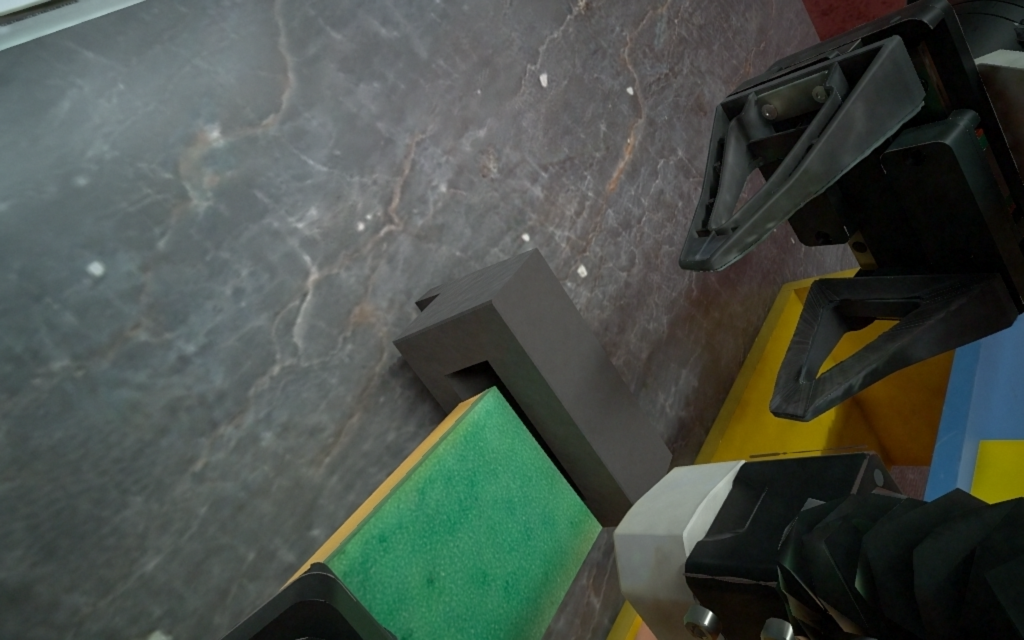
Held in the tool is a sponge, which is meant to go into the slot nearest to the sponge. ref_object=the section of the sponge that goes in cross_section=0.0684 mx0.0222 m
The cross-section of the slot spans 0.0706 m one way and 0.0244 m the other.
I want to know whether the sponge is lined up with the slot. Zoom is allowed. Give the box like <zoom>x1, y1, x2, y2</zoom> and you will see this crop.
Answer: <zoom>340, 220, 760, 640</zoom>
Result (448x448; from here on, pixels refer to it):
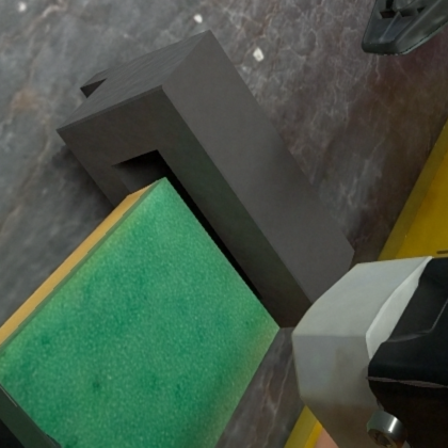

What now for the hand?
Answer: Swing the sponge's tail end 5° right, pivoting on its leading end. Twist it 7° clockwise, as seen from its tail end. Shift the sponge 9.7 mm left and 2.4 mm toward the camera. Then slide it straight in.
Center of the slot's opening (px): (188, 232)
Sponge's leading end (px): (203, 259)
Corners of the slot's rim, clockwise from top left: (110, 165), (156, 149), (264, 298), (215, 304)
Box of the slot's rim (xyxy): [110, 149, 264, 304]
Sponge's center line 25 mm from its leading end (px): (167, 309)
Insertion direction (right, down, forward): [0.43, -0.55, 0.72]
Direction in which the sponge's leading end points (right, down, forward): [0.50, -0.49, 0.71]
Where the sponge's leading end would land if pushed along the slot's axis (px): (209, 250)
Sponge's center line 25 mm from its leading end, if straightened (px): (172, 313)
